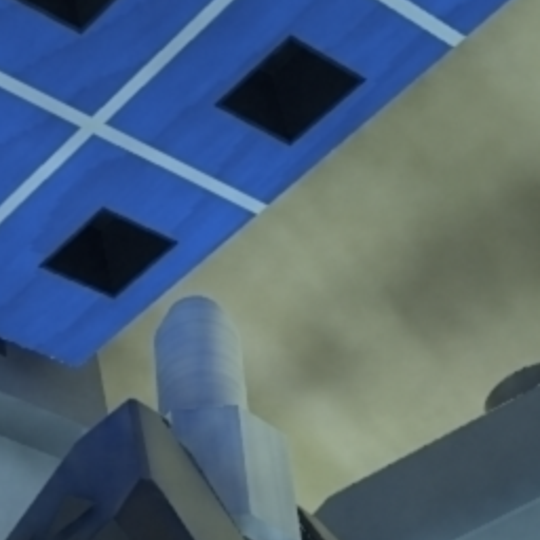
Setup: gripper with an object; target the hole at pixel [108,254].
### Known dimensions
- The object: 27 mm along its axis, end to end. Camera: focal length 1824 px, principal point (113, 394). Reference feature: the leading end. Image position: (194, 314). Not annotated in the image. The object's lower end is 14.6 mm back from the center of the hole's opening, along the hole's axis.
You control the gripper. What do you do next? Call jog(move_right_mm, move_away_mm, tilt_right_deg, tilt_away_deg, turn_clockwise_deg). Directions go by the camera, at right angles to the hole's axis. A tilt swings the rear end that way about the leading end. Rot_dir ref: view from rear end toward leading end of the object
jog(-5.7, 8.3, 5, 12, 0)

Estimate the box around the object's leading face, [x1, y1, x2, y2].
[160, 288, 228, 340]

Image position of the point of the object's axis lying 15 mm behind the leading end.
(207, 454)

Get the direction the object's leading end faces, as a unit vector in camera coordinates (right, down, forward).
[-0.03, -0.68, 0.73]

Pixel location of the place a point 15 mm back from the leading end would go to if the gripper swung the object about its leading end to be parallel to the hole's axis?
(231, 478)

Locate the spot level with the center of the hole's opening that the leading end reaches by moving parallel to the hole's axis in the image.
(162, 174)

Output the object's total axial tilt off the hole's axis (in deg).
13.0°
